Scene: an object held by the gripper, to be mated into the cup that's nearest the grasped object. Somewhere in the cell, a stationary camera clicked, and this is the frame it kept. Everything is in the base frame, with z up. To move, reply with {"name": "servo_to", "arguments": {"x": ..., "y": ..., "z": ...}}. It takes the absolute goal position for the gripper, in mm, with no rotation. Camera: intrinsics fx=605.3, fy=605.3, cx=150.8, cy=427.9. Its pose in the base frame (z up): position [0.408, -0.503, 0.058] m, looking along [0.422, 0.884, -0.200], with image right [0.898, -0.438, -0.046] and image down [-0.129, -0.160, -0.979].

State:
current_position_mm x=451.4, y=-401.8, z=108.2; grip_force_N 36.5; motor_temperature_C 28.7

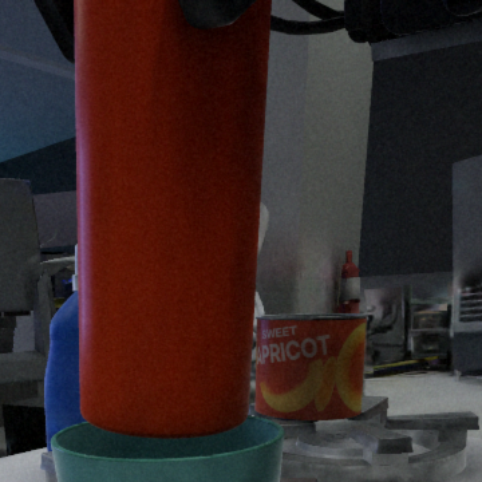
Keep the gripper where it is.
{"name": "servo_to", "arguments": {"x": 451.4, "y": -401.8, "z": 108.2}}
